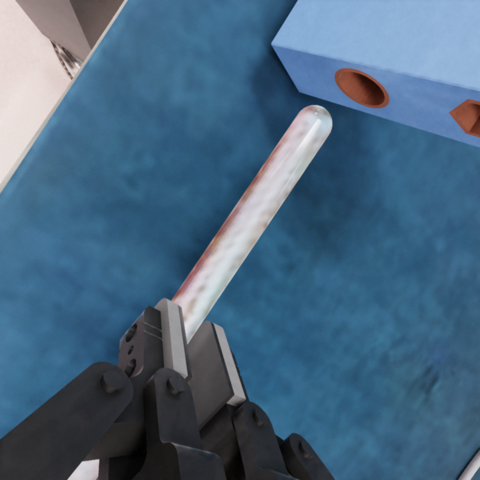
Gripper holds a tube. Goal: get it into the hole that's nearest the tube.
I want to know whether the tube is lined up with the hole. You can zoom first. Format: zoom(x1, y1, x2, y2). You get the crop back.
zoom(200, 0, 440, 240)
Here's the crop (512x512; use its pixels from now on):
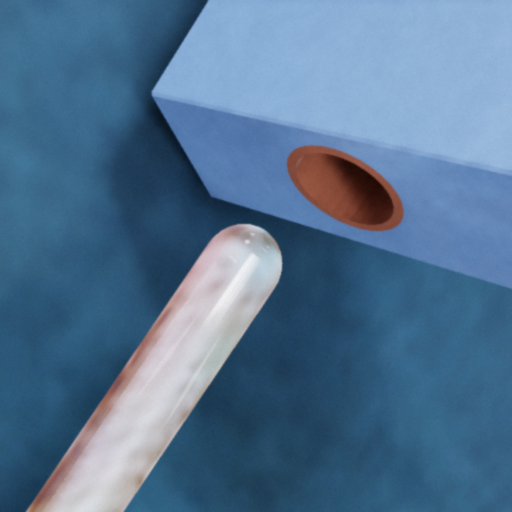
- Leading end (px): (263, 234)
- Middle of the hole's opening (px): (343, 190)
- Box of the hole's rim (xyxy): [296, 153, 393, 224]
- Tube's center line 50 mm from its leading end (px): (116, 450)
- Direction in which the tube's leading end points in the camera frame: [0.56, -0.83, 0.02]
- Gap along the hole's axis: 15 mm
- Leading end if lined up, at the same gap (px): (299, 259)
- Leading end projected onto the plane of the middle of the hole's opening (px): (307, 164)
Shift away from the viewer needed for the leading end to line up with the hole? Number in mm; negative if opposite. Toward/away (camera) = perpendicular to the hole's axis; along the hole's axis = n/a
1
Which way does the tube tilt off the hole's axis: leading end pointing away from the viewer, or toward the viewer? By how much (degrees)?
Away, 5 degrees
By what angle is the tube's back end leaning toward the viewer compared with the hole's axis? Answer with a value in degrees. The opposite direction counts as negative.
5
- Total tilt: 5 degrees
